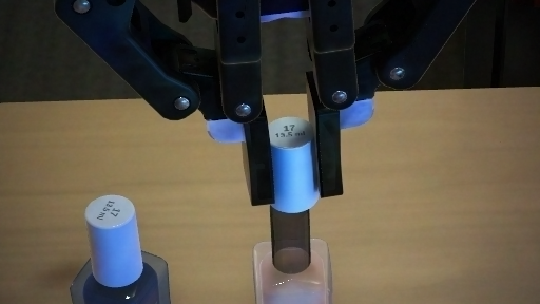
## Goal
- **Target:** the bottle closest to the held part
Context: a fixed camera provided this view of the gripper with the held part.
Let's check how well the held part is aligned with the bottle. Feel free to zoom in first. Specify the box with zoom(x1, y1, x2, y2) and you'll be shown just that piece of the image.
zoom(220, 100, 370, 250)
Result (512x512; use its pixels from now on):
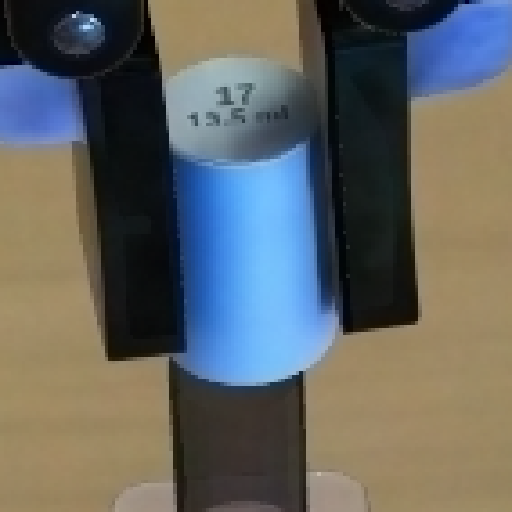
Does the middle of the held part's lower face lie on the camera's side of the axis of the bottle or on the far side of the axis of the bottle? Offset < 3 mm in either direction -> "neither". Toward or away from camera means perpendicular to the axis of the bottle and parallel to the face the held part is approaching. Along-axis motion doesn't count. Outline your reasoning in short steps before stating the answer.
Bottom at (247, 326), bottle at (235, 365)
Gap along the axis ≈ 1.3 mm
Pushed straight on, it lands at (248, 336)
Its miss has a component of 28.2 px away from the camera
Scale that way ≈ 7.08 px/mm
Offset = 28.2 / 7.08 = 4.0 mm
Final answer: Far side
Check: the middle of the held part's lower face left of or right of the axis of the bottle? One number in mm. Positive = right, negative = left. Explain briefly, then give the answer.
Bottom at (247, 326), bottle at (235, 365)
Gap along the axis ≈ 1.3 mm
Pushed straight on, it lands at (248, 336)
Its miss has a component of 13.5 px right
Scale that way ≈ 10.32 px/mm
Offset = 13.5 / 10.32 = 1.3 mm
Final answer: 1.3
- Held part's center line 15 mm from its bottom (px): (241, 209)
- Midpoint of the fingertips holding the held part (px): (250, 275)
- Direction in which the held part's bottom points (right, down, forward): [0.05, 0.76, 0.65]
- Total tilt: 1°
